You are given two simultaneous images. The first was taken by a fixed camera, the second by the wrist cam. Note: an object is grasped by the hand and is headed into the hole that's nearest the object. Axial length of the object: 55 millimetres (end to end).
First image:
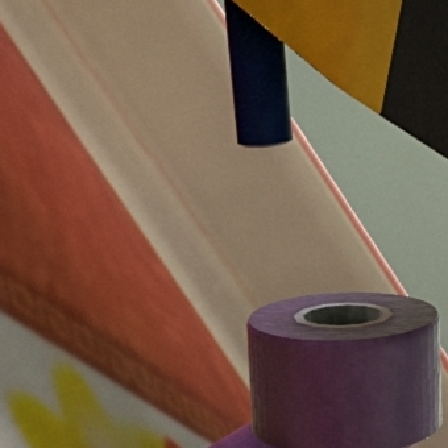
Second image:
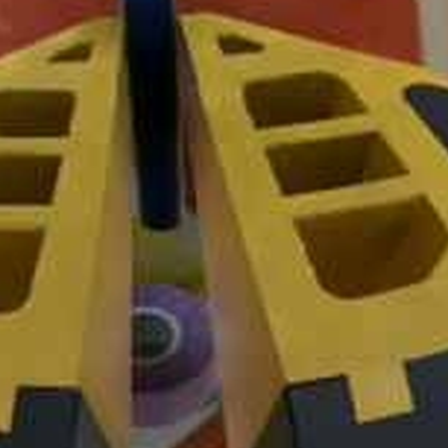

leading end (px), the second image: [161, 218]
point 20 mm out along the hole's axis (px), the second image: [133, 269]
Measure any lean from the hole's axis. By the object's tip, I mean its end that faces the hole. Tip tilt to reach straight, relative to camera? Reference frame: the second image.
3° away from the camera.
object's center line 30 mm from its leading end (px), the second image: [151, 67]
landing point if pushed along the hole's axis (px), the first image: [272, 306]
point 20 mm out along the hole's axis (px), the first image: [337, 156]
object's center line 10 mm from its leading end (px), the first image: [257, 65]
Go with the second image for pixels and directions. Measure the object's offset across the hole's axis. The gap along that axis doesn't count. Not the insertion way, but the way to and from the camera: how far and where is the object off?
9 mm too far from the camera
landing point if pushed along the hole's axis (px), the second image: [169, 290]
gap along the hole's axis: 21 mm
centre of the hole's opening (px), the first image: [343, 314]
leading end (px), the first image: [265, 145]
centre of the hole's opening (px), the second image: [143, 335]
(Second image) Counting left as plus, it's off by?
-5 mm
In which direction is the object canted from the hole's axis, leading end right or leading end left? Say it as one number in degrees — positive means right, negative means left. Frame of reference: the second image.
-2
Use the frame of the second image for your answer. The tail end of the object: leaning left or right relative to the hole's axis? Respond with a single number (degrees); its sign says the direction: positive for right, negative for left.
2
